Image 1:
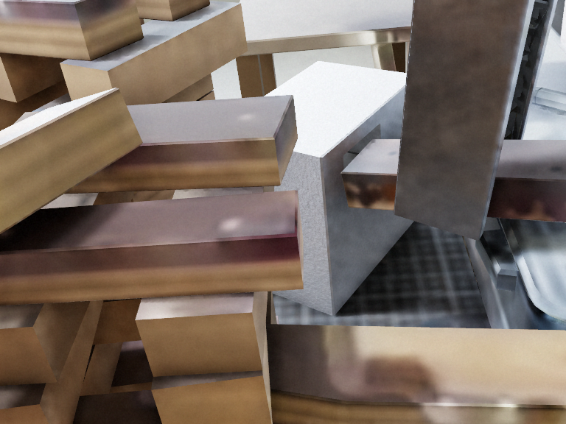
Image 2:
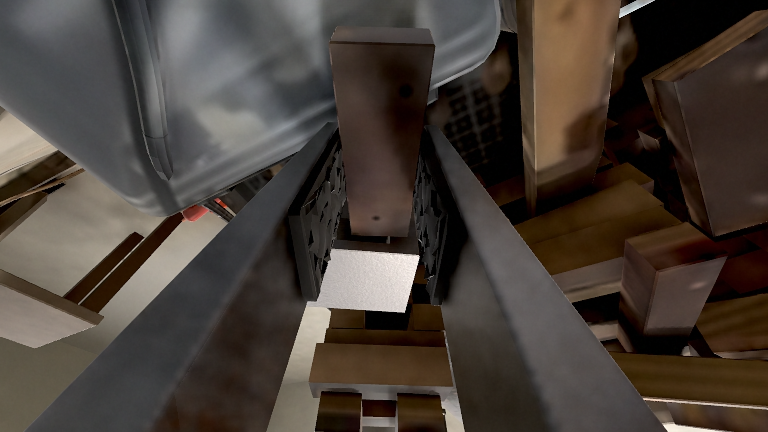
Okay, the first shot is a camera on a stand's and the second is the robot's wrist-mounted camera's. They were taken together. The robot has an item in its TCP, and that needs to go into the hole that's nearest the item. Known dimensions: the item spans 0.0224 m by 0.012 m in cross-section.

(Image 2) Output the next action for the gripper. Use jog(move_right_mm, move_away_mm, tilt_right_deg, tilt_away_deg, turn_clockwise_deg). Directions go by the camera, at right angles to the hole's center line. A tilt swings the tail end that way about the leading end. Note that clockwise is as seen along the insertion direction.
jog(-7.5, -0.8, 4, 9, 0)
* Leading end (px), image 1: (360, 172)
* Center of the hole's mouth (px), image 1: (363, 157)
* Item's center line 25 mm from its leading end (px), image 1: (439, 175)
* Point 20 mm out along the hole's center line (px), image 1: (422, 170)
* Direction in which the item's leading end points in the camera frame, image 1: [-0.83, -0.07, 0.55]
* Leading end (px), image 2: (380, 224)
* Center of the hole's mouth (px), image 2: (361, 230)
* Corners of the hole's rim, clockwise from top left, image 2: (335, 217), (389, 221), (390, 243), (330, 239)
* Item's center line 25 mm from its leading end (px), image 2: (380, 178)
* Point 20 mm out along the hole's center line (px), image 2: (363, 190)
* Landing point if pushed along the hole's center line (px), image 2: (379, 230)
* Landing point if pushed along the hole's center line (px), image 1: (351, 170)
